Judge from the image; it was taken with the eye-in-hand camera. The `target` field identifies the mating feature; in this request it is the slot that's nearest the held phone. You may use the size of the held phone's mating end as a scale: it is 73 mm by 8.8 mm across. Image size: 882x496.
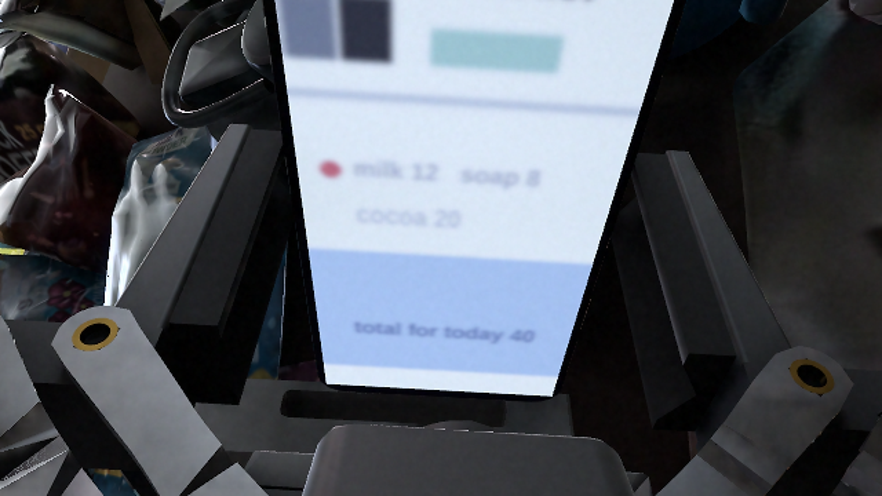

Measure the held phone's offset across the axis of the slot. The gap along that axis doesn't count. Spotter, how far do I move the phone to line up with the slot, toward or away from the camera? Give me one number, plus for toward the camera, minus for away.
-3.6 mm
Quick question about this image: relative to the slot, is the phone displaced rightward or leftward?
It's displaced rightward.
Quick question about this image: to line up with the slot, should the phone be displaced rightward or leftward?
It should be displaced leftward.
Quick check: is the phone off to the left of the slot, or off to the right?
It's off to the right.
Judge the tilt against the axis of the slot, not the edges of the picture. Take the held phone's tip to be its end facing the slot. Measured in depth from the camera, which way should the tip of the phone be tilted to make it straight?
Toward the camera
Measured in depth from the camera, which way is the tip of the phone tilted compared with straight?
Away from the camera
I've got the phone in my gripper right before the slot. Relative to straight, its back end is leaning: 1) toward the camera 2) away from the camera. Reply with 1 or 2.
1
